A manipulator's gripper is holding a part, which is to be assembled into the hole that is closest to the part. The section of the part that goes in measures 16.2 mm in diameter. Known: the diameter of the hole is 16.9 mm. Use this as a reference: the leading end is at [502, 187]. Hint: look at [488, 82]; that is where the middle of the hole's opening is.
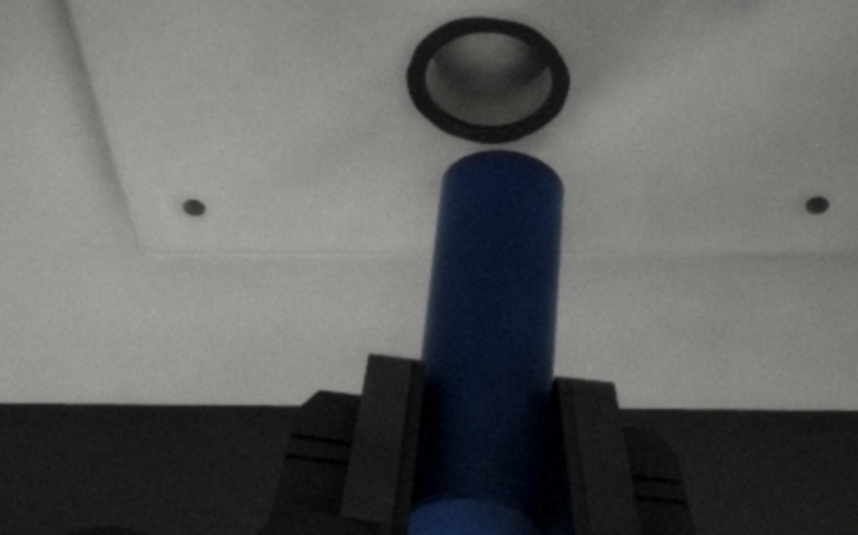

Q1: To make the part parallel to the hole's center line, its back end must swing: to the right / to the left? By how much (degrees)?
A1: Right, 1 deg
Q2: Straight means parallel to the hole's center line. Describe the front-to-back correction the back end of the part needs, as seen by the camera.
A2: Leaning toward the camera
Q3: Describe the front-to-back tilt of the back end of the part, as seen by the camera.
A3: Leaning away from the camera
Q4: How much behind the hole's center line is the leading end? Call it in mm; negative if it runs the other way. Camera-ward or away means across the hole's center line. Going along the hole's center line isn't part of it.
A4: 6
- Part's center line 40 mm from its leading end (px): [479, 454]
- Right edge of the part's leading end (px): [564, 192]
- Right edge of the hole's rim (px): [552, 86]
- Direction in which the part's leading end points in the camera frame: [0.09, -0.79, 0.61]
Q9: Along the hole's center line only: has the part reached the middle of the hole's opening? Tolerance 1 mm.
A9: No
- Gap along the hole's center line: 14 mm
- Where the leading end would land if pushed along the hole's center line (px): [506, 115]
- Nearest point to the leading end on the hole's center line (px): [483, 154]
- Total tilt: 8 deg
